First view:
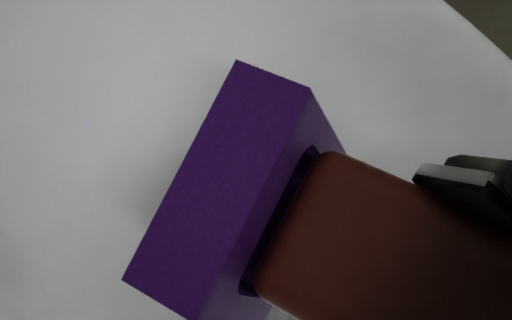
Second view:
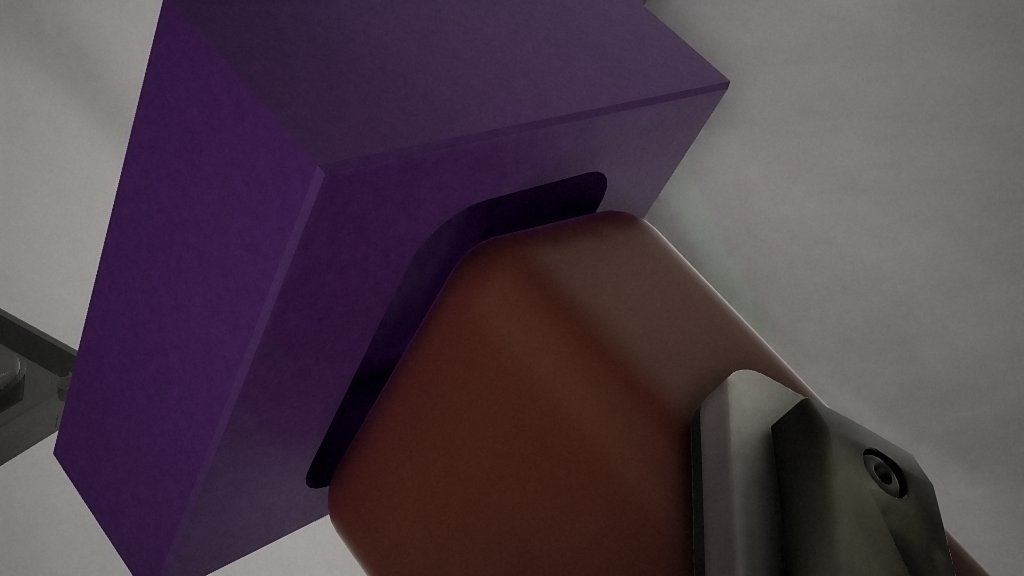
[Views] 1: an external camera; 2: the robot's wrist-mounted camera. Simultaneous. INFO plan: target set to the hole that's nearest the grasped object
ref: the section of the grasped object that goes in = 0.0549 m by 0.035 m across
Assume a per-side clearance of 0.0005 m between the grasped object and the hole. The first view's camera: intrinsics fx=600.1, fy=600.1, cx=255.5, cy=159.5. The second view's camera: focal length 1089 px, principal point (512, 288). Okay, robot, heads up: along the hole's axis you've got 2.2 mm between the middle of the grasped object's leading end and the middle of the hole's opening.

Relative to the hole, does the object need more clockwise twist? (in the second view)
No.

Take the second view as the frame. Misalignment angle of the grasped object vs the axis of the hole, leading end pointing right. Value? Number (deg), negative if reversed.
2

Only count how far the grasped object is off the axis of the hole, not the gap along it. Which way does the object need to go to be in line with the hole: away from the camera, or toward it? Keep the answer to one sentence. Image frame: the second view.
It needs to go away from the camera.

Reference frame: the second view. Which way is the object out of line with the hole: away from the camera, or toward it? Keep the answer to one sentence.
It is out of line toward the camera.
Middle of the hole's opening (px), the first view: (285, 224)
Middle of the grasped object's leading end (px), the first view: (291, 221)
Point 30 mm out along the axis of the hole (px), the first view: (363, 262)
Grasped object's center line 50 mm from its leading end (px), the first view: (427, 290)
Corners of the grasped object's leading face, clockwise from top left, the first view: (315, 149), (330, 173), (269, 288), (246, 278)
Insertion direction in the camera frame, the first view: [-0.85, -0.38, 0.37]
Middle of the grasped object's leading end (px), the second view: (459, 345)
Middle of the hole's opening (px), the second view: (454, 337)
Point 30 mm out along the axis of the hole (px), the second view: (599, 503)
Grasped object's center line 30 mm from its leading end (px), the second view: (603, 519)
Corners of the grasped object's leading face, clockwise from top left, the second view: (460, 234), (609, 199), (458, 424), (316, 483)
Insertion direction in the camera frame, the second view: [-0.63, -0.68, 0.36]
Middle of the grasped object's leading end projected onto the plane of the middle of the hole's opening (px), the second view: (449, 333)
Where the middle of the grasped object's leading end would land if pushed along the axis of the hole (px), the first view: (285, 219)

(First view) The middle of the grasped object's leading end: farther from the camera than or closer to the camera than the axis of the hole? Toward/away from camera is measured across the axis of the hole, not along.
Closer

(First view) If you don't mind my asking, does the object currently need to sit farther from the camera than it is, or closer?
farther

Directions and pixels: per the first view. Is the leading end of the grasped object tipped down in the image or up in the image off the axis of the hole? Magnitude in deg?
Up, 1°

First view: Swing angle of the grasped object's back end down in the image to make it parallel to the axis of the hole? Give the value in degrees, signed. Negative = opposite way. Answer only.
-1
